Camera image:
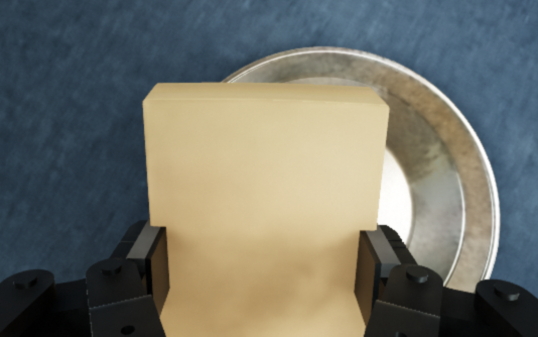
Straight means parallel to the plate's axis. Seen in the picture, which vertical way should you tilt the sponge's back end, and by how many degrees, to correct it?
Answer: Up, 19.0°

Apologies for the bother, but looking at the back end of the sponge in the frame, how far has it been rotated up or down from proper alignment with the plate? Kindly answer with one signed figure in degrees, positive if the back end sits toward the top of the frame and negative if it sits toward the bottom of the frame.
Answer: -19.0°

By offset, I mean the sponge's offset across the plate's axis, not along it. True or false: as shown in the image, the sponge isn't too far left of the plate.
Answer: False

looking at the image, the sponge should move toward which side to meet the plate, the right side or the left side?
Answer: the right side

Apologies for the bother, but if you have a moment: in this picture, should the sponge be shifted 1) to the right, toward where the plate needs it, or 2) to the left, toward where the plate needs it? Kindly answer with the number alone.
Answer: 1

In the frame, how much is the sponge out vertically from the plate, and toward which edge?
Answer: 1 mm, toward the top edge
